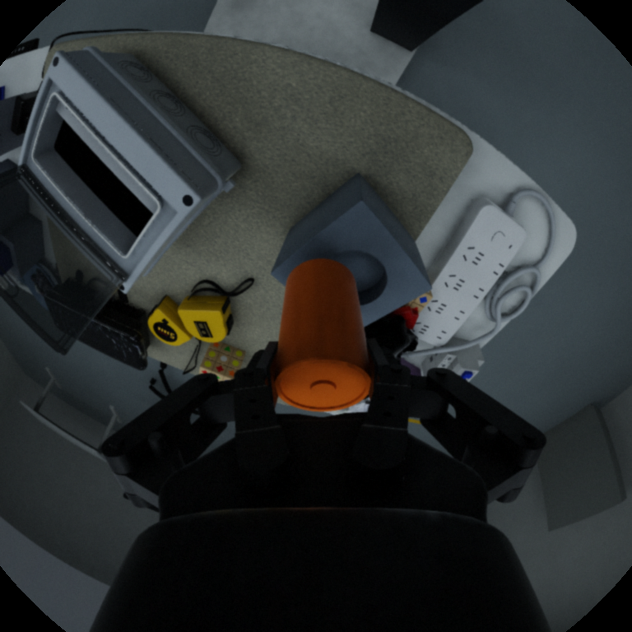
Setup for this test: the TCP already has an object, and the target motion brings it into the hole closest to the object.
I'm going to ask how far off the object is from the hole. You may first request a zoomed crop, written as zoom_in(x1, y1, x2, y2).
zoom_in(180, 160, 450, 430)
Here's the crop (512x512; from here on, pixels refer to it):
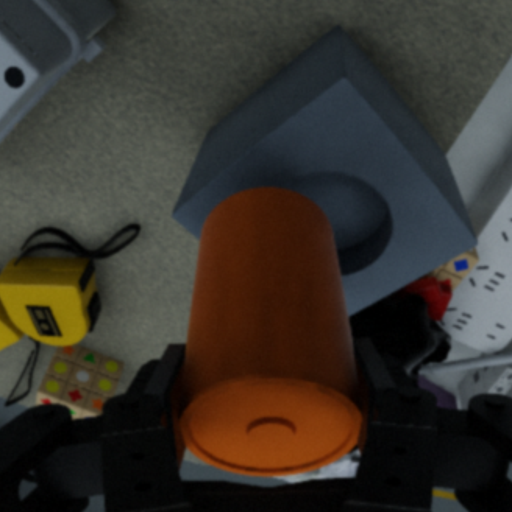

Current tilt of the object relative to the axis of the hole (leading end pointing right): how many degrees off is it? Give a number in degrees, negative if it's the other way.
-6

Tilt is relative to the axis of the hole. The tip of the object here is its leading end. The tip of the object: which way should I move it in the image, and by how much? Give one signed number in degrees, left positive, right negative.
-6°

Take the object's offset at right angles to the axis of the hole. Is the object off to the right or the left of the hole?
It's off to the left.

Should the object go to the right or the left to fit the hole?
It should go to the right.

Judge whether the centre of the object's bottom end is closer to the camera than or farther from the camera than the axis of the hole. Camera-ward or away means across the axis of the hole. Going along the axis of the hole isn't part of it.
Closer

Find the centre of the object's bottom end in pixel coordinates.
(267, 242)

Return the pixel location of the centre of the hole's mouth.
(327, 228)

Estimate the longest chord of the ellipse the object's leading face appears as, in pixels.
132

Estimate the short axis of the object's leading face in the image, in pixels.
106

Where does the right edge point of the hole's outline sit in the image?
(391, 234)

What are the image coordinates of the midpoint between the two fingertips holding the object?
(270, 378)

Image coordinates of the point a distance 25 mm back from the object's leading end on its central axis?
(268, 288)

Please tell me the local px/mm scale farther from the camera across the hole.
2.0

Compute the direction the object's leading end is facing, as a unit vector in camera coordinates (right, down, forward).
[0.00, -0.68, 0.73]

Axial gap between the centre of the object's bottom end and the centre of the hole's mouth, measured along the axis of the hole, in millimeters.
22 mm

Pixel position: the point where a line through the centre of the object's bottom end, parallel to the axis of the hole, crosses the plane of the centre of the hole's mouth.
(272, 210)
